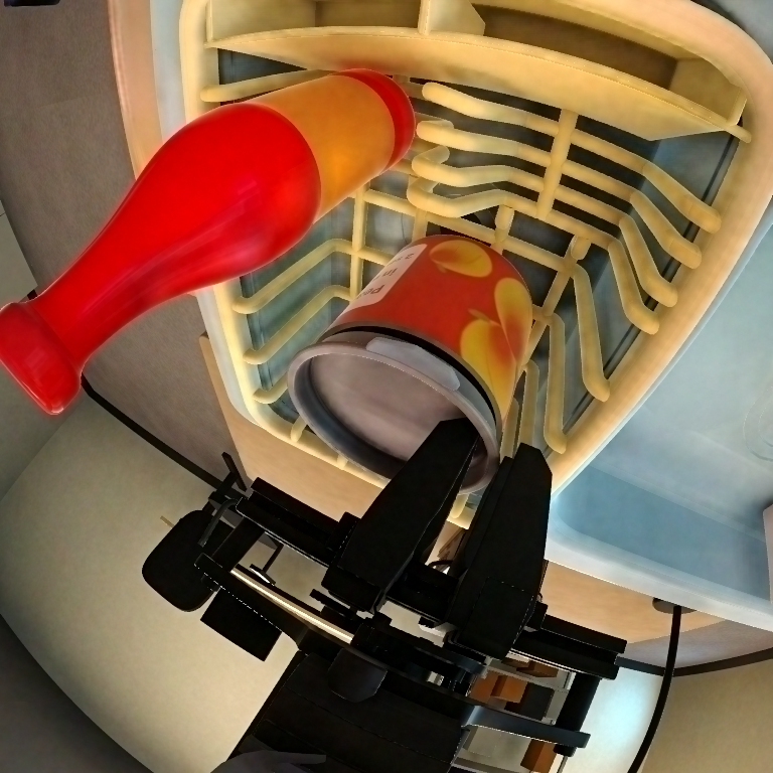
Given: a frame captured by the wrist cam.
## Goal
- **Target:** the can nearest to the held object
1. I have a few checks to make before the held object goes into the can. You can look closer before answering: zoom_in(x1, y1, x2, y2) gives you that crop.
zoom_in(230, 230, 550, 550)
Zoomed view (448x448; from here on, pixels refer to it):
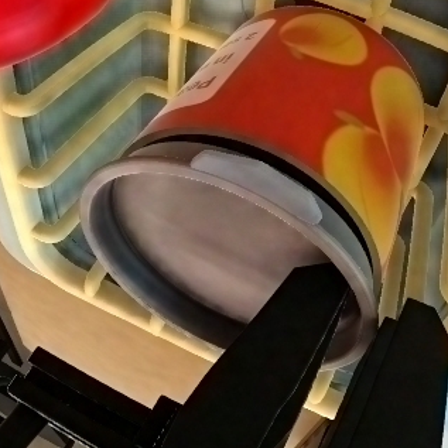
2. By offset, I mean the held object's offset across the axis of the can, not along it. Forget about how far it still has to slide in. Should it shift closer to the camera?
No
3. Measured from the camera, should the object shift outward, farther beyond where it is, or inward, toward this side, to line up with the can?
Outward
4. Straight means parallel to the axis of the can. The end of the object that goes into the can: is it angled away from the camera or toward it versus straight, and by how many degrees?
Toward the camera, 4°
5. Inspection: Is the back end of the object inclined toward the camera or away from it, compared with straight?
The back end is inclined 4° away from the camera.
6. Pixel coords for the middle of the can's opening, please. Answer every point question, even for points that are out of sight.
(238, 246)
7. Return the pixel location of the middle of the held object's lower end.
(234, 251)
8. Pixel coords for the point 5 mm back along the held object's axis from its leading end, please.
(224, 270)
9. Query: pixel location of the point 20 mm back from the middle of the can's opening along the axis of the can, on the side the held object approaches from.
(196, 318)
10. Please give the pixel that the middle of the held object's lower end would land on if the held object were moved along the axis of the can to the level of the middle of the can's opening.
(243, 237)
